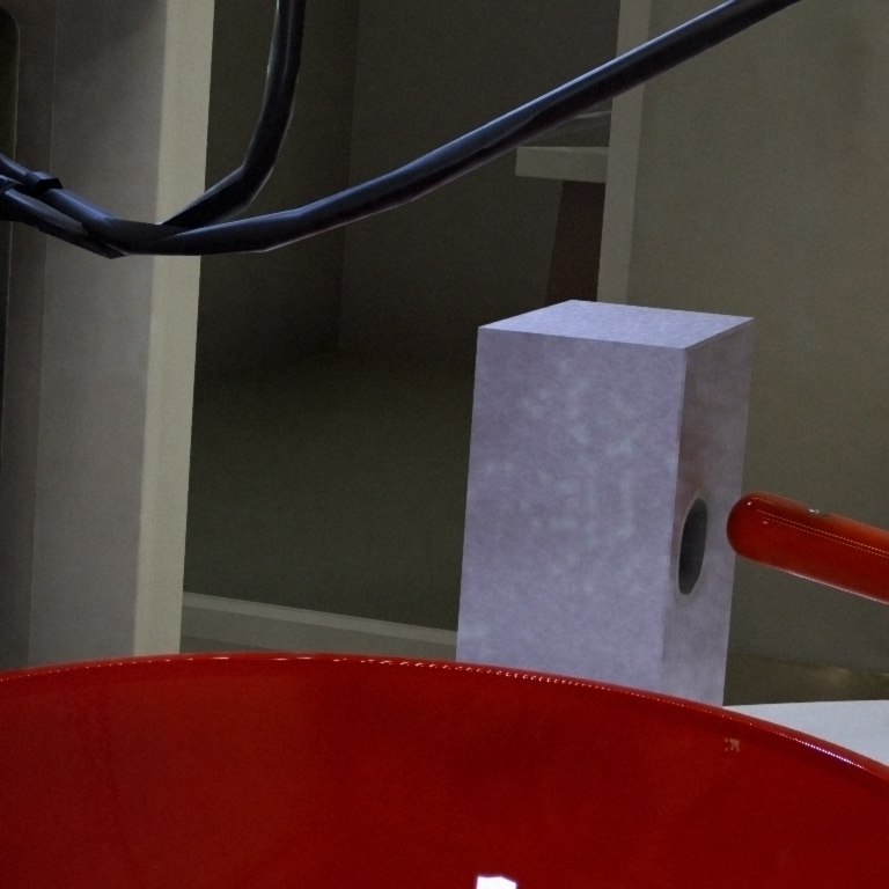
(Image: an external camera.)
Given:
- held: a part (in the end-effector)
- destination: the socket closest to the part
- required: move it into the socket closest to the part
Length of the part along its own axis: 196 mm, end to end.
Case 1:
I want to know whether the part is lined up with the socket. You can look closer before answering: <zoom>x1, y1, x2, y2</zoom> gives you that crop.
<zoom>539, 340, 889, 690</zoom>
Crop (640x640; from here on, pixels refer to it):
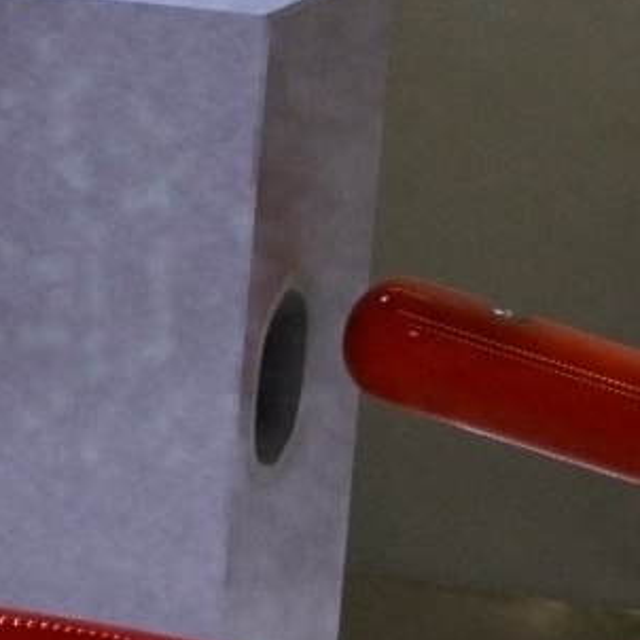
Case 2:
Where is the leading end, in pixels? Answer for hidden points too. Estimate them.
(347, 320)
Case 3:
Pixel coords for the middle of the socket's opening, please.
(281, 378)
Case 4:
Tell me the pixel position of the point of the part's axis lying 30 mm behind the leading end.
(611, 410)
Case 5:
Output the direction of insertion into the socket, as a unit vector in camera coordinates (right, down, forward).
[-0.94, -0.11, 0.31]
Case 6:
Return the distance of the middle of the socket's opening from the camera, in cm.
46.5 cm
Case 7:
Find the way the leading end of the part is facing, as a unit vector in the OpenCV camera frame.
[-0.92, -0.31, 0.25]
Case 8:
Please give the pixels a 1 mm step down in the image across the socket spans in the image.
9.2
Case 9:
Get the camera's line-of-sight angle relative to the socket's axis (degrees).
78°
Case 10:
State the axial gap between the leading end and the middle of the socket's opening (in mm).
5 mm
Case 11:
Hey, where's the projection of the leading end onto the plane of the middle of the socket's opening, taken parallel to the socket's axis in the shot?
(299, 314)
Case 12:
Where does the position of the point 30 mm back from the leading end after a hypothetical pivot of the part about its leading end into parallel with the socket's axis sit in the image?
(622, 355)
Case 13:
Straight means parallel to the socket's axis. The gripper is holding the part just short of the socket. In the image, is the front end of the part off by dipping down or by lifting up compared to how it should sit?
up
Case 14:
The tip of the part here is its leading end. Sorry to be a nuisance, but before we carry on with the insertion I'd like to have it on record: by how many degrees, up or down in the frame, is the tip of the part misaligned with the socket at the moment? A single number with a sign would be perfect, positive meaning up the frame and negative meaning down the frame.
+11°
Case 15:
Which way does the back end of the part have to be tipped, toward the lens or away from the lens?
Toward the lens
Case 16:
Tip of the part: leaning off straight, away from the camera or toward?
Toward
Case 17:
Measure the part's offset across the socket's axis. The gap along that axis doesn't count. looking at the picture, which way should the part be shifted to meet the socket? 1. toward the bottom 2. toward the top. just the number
1
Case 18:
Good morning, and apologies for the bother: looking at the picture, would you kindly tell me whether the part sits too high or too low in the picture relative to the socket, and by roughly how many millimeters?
Too high, by 7 mm
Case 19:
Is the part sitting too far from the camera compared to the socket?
Yes
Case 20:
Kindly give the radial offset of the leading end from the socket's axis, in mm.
9 mm
